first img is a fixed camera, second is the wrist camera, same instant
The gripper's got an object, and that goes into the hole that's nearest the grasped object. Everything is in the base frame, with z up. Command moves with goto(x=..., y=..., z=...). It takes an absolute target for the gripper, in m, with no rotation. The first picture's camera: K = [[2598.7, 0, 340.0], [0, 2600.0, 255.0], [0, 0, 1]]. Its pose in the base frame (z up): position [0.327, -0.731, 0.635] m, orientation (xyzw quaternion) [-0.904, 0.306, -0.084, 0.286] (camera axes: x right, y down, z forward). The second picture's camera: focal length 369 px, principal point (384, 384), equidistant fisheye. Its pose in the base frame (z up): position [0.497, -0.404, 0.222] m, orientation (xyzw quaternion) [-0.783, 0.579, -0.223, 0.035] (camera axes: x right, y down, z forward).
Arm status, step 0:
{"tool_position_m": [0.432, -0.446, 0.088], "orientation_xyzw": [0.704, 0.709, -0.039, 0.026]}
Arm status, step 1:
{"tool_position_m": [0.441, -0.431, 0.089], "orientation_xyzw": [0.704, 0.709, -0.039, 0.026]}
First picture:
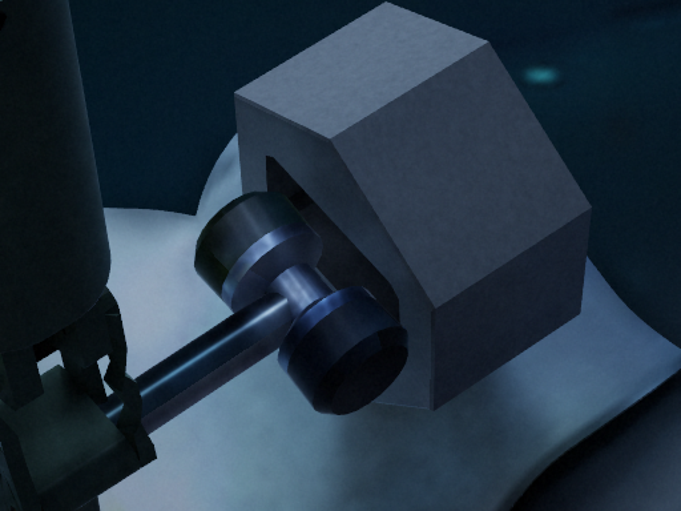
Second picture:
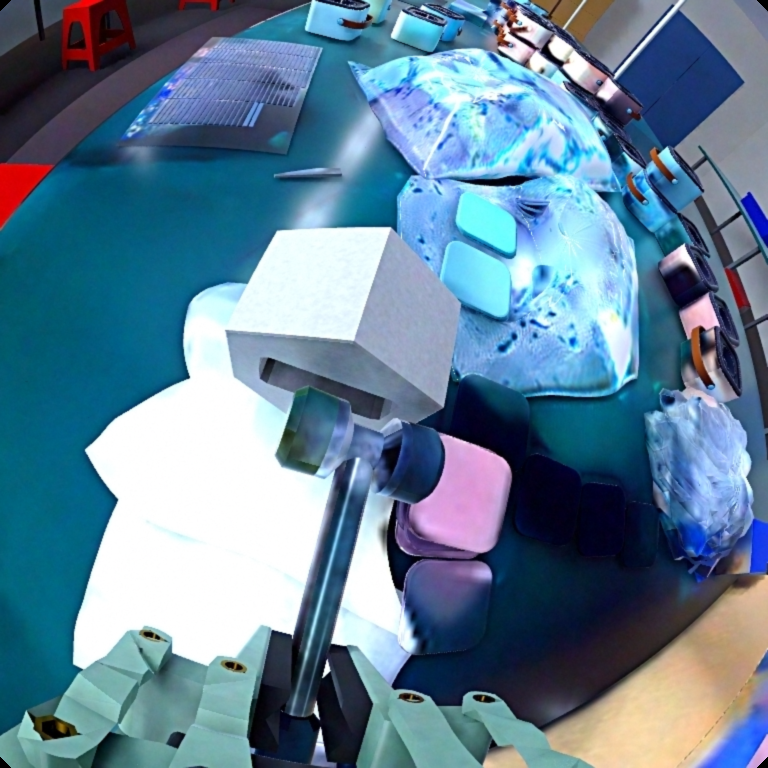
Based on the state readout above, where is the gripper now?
[0.441, -0.431, 0.089]

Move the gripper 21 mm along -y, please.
goto(x=0.441, y=-0.452, z=0.089)

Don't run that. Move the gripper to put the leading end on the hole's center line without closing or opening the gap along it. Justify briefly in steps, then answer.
Now at [0.441, -0.431, 0.089]
Move by [0.000, 0.017, -0.018]
x: 0.441 + 0.000 = 0.441
y: -0.431 + 0.017 = -0.414
z: 0.089 - 0.018 = 0.071
=> goto(x=0.441, y=-0.414, z=0.071)

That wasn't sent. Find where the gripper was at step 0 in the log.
[0.432, -0.446, 0.088]
